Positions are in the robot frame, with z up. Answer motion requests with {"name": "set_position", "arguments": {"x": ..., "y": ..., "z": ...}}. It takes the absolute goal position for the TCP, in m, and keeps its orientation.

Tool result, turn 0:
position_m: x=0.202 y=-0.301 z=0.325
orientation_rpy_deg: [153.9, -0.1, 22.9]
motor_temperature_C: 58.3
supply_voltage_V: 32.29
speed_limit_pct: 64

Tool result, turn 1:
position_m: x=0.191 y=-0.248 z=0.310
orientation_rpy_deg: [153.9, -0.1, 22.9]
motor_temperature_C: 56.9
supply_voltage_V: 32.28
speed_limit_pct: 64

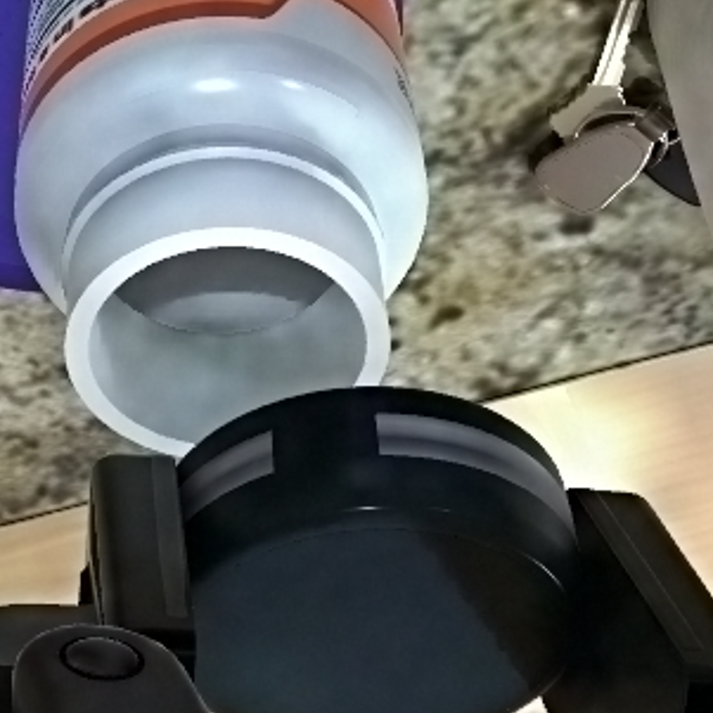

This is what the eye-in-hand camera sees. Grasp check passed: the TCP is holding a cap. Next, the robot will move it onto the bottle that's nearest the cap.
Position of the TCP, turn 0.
x=0.202 y=-0.301 z=0.325

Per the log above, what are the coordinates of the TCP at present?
x=0.191 y=-0.248 z=0.310
